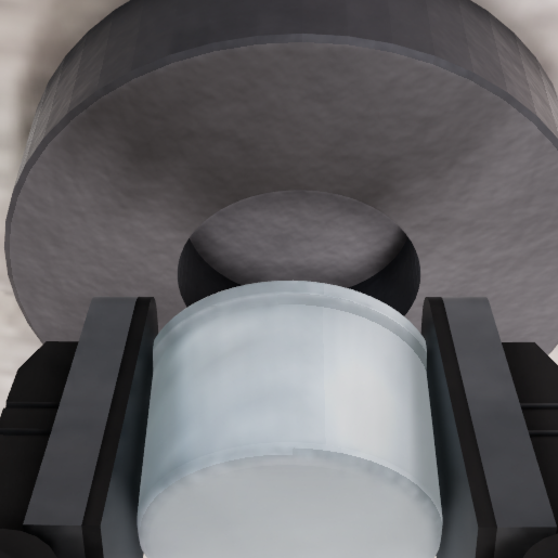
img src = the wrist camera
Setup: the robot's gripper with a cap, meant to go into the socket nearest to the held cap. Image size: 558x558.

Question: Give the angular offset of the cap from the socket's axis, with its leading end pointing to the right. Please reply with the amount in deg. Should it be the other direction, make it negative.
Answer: 0

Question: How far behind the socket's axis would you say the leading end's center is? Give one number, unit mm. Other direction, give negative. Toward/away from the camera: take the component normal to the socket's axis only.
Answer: -12
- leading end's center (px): (289, 377)
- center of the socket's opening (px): (298, 280)
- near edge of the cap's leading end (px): (288, 278)
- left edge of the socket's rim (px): (177, 280)
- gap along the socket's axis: 27 mm
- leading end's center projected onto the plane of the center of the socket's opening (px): (290, 218)
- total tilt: 0°
